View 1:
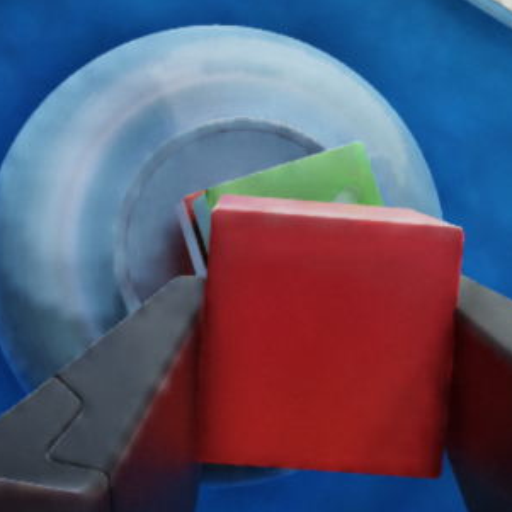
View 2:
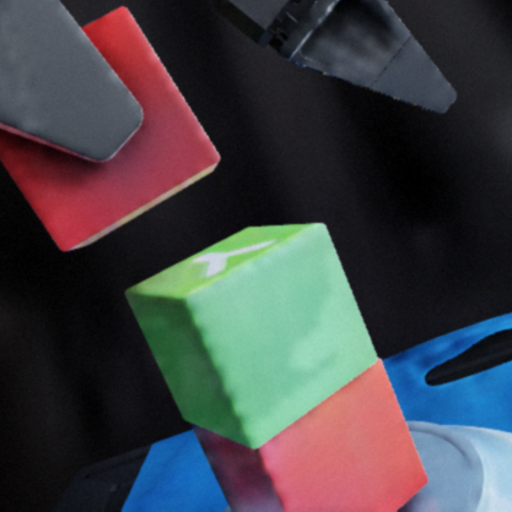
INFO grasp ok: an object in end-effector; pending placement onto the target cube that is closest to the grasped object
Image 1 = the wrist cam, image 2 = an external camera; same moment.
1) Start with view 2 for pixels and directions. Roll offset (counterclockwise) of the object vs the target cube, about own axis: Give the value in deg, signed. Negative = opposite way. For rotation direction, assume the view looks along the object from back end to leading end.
-22
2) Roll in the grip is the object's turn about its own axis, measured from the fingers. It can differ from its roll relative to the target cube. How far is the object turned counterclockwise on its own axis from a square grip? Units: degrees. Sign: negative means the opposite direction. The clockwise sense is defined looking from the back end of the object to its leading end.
-6
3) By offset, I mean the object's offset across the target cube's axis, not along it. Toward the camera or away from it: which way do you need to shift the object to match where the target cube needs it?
Toward
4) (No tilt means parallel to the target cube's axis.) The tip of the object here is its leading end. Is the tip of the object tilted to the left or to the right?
The tip is tilted to the right.
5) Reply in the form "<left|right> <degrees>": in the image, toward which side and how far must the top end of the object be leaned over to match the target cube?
right 9
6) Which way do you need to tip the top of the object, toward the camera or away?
toward
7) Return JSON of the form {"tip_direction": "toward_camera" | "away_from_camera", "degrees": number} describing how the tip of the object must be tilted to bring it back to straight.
{"tip_direction": "away_from_camera", "degrees": 8}
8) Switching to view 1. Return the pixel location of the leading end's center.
[309, 298]
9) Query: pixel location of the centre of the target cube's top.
[312, 246]
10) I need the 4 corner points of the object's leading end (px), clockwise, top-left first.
[220, 193], [413, 209], [396, 402], [204, 387]
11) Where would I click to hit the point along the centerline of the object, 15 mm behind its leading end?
[317, 319]
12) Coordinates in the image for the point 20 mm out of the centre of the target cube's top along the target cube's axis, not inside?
[343, 243]
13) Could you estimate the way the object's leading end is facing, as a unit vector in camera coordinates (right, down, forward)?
[-0.02, -0.05, 1.00]
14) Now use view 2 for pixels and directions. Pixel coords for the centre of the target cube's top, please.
[221, 256]
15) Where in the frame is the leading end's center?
[148, 206]
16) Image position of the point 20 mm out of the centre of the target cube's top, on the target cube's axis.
[178, 157]
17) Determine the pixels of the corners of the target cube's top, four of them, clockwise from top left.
[121, 291], [248, 226], [326, 221], [186, 298]
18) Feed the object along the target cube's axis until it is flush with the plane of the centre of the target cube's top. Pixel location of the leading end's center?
[177, 272]
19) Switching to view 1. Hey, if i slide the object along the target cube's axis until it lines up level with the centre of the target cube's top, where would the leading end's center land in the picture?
[291, 295]
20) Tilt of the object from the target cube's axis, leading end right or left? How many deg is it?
Right, 8°
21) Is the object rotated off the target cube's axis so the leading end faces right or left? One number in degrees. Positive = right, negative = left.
8
